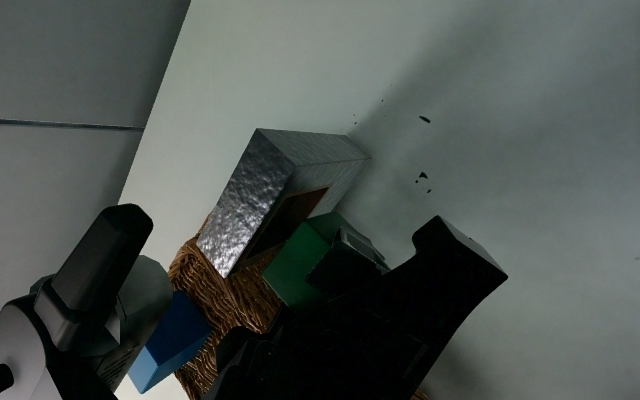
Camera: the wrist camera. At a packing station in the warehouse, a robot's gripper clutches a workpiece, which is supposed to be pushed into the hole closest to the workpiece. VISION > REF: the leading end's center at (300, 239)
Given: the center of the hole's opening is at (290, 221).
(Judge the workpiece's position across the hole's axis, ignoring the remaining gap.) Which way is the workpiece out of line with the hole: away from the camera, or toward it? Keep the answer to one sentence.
It is out of line away from the camera.
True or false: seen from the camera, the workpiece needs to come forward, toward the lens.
True
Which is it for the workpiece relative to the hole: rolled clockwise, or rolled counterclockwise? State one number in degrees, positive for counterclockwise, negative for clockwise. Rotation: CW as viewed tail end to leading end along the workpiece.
-7
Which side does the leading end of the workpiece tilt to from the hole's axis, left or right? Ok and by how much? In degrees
0°
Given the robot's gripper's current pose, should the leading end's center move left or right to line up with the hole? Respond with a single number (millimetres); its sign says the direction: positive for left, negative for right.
-4
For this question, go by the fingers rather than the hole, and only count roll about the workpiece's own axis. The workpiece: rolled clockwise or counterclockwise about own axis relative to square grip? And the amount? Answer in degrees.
Clockwise, 1°
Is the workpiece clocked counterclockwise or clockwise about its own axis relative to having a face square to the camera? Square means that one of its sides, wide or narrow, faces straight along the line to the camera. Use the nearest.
Counterclockwise
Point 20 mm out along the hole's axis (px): (311, 242)
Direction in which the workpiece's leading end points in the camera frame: [-0.69, -0.67, 0.26]
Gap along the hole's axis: 11 mm
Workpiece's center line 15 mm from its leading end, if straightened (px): (315, 255)
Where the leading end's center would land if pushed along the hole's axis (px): (288, 228)
